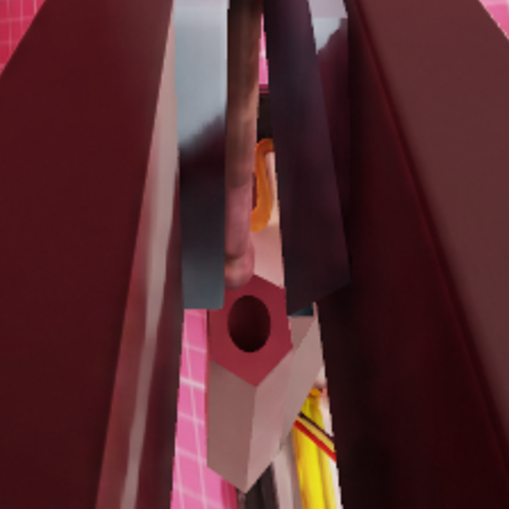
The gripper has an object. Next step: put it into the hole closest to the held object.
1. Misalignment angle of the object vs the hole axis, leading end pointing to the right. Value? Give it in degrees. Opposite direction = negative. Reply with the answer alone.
1
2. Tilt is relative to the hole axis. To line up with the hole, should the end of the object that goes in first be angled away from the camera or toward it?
away
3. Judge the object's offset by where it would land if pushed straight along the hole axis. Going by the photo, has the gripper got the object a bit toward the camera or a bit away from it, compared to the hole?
A bit toward the camera, 5.3 mm.
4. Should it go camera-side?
No.
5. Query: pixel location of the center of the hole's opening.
(249, 322)
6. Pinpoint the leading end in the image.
(231, 265)
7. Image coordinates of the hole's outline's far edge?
(250, 295)
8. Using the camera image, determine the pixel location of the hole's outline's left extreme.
(227, 319)
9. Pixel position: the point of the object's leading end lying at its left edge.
(208, 262)
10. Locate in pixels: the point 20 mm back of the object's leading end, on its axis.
(234, 176)
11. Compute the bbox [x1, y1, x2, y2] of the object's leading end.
[208, 239, 254, 293]
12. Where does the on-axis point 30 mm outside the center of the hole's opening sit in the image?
(257, 227)
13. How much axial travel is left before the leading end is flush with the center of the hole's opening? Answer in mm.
28.9 mm
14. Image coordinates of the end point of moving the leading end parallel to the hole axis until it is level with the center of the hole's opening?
(226, 356)
